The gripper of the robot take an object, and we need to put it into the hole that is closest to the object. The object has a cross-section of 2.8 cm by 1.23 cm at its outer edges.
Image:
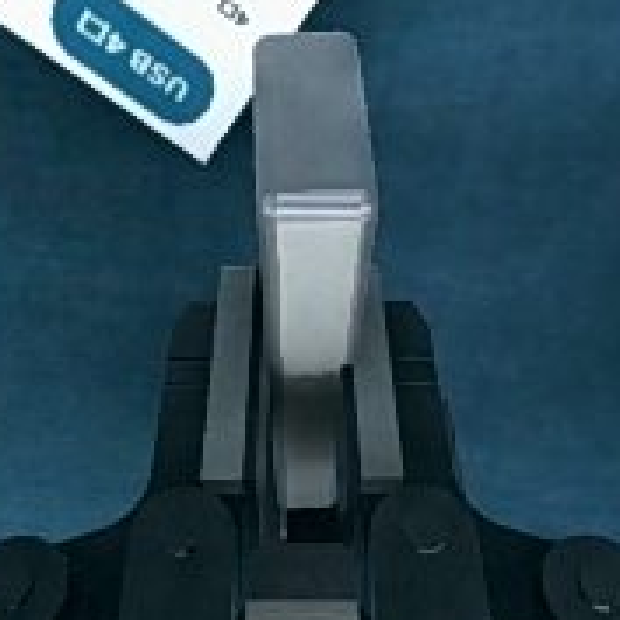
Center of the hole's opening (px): (312, 480)
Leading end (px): (303, 447)
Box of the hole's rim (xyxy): [281, 424, 346, 544]
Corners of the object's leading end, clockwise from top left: (273, 391), (327, 389), (336, 508), (278, 511)
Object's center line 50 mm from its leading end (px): (306, 325)
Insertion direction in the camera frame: [0.03, 0.67, 0.74]
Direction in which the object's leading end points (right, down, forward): [0.01, 0.52, 0.85]
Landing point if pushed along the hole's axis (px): (303, 455)
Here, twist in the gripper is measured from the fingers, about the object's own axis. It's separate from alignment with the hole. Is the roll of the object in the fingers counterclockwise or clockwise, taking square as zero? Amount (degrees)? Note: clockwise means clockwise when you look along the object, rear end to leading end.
Counterclockwise, 2.3°
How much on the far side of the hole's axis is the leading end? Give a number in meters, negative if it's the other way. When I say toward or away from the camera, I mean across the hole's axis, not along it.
+0.0063
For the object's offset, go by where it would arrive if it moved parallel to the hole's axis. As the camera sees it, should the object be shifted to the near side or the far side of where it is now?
the near side
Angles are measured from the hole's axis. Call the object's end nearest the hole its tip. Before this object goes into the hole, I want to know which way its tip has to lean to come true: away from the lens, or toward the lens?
Toward the lens
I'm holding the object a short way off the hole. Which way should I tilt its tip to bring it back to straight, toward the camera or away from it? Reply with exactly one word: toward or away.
toward
